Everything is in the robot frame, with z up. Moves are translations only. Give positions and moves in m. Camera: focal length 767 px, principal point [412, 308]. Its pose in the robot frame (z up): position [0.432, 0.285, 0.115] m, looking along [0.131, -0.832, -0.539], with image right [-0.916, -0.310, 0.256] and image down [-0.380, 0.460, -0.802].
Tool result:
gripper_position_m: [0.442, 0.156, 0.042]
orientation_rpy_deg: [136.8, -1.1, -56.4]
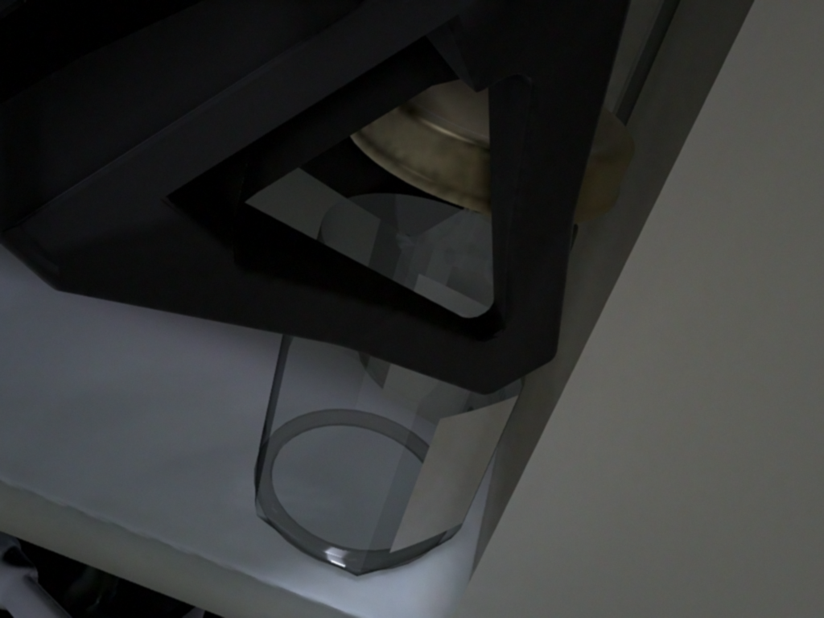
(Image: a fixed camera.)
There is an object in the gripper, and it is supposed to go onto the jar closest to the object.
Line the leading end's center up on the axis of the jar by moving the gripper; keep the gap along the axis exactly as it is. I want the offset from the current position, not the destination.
[0.003, -0.001, 0.000]
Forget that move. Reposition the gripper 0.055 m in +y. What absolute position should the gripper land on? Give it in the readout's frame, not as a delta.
[0.442, 0.211, 0.042]
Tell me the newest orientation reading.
[136.8, -1.1, -56.4]
